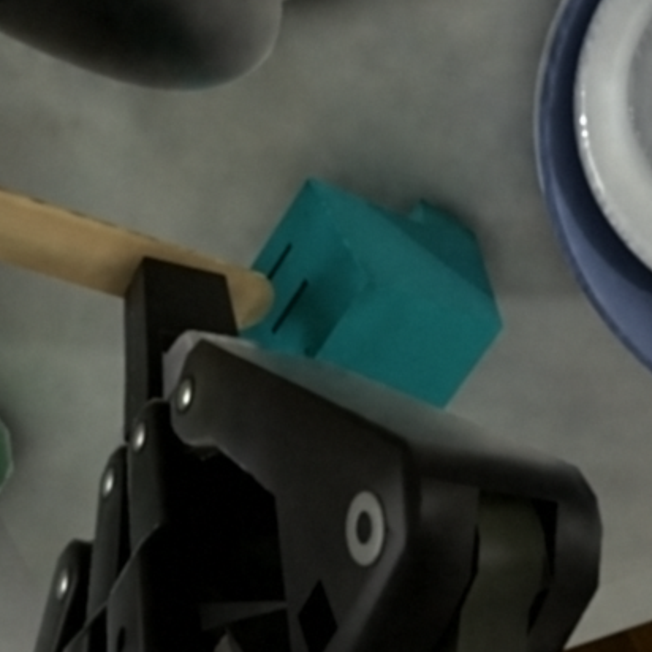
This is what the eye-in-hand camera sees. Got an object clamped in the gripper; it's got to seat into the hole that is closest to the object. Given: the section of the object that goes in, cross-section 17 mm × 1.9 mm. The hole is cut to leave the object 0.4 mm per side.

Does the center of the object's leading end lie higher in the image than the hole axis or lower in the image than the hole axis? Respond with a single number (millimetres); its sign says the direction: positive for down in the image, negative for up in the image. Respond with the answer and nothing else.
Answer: 2.1
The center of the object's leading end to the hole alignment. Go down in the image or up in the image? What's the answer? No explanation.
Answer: Up
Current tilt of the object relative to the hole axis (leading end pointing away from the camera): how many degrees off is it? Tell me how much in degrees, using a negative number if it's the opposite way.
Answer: 1
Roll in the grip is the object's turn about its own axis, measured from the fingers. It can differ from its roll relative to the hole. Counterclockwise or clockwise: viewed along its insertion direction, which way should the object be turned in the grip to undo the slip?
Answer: It should be turned clockwise in the grip.
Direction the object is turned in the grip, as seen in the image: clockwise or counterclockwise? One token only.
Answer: counterclockwise
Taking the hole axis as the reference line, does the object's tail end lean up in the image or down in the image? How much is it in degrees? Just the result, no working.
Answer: Up, 1 deg
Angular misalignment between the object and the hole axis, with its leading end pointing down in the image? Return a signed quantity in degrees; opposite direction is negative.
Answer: 1
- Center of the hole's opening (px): (289, 306)
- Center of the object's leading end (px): (268, 309)
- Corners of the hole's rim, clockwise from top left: (305, 277), (308, 283), (273, 336), (271, 328)
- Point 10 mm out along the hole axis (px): (258, 297)
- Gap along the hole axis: 6.0 mm
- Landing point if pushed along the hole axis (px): (286, 314)
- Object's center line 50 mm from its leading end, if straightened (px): (87, 256)
